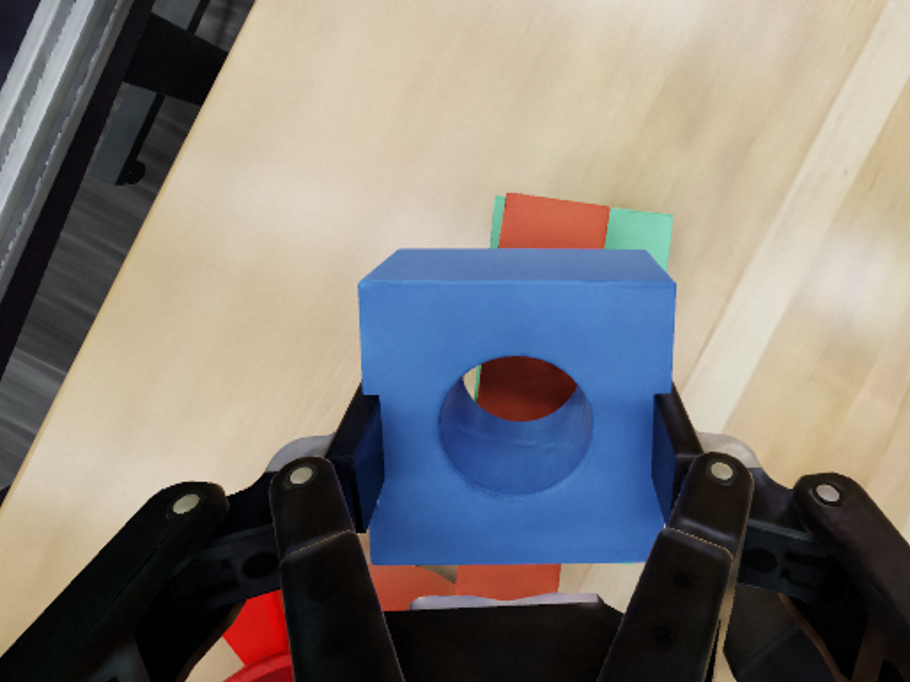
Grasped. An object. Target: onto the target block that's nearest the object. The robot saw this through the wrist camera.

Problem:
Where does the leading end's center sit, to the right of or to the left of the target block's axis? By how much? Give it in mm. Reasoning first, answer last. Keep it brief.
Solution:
Leading end at (522, 366), target block at (529, 411)
Gap along the axis ≈ 19.8 mm
Pushed straight on, it lands at (523, 349)
Its miss has a component of 7.3 px to the left
Scale that way ≈ 2.87 px/mm
Offset = 7.3 / 2.87 = 2.5 mm
Final answer: left, 2.5 mm
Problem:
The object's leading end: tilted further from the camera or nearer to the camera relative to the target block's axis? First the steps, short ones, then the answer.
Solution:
Leading end at (522, 366)
30 mm back along its center line: (520, 414)
If it were straight, that would be at (520, 399)
The difference has a component of 15.3 px further from the camera
At about 3.82 px/mm, that's 15.3 / 3.82 = 4.0 mm
Its tail end leans asin(4.0 / 30) = 8° that way, so its leading end points nearer to the camera
Final answer: nearer
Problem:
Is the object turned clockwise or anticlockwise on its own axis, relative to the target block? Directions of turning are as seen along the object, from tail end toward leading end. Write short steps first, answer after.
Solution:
Across its leading end, its midline runs from (401, 366) to (642, 366)
Matched to the target block, that would run from (401, 352) to (641, 379)
So it's rolled about 7° anticlockwise
Final answer: anticlockwise
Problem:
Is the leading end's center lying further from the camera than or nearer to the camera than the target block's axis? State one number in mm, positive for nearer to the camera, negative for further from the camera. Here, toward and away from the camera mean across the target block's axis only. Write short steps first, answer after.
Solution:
Leading end at (522, 366), target block at (529, 411)
Gap along the axis ≈ 19.8 mm
Pushed straight on, it lands at (523, 349)
Its miss has a component of 61.4 px nearer to the camera
Scale that way ≈ 2.84 px/mm
Offset = 61.4 / 2.84 = 21.6 mm
Final answer: 21.6
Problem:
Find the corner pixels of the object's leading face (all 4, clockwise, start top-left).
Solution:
(396, 247), (647, 248), (637, 475), (405, 477)
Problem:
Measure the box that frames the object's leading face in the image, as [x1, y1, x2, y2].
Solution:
[396, 247, 647, 477]
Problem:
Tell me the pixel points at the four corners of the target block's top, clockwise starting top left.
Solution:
(502, 191), (611, 205), (554, 623), (448, 613)
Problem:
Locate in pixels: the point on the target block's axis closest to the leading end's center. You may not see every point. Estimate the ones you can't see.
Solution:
(528, 434)
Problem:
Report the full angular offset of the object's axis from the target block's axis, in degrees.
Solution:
8°
